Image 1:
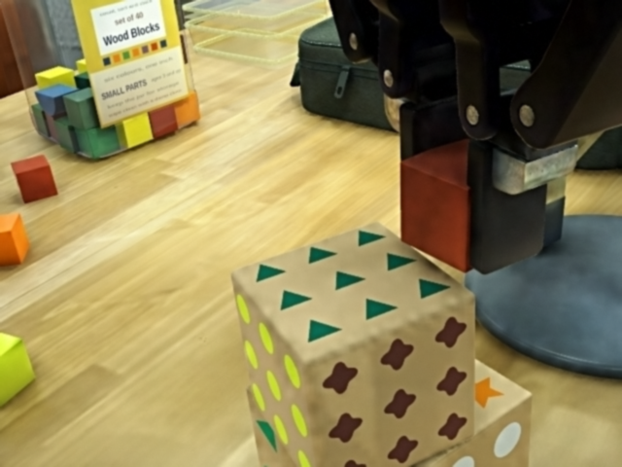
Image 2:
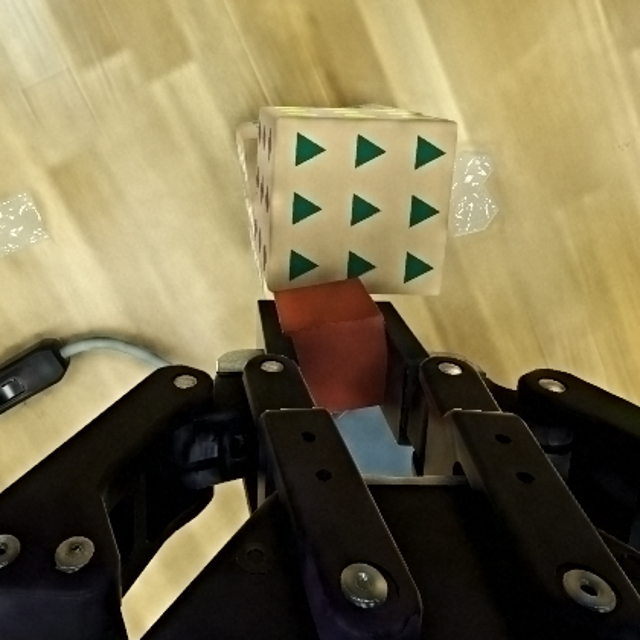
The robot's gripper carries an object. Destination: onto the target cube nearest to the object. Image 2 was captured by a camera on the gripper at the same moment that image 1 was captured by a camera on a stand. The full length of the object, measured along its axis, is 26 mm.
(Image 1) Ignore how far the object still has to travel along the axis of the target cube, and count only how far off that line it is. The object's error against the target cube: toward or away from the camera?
Away

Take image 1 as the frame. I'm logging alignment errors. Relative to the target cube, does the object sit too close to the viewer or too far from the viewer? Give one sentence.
It sits too far from the viewer.

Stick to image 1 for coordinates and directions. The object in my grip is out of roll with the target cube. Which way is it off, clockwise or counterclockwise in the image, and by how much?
Counterclockwise, by 12°.

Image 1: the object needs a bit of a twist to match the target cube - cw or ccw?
cw

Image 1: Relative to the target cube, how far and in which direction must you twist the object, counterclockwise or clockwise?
Twist it 12° clockwise.

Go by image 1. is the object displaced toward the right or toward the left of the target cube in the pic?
toward the right

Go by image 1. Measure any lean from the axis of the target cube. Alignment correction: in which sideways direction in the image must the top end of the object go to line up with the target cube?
Left

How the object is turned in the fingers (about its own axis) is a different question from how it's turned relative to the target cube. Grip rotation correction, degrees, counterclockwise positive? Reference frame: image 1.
-11°
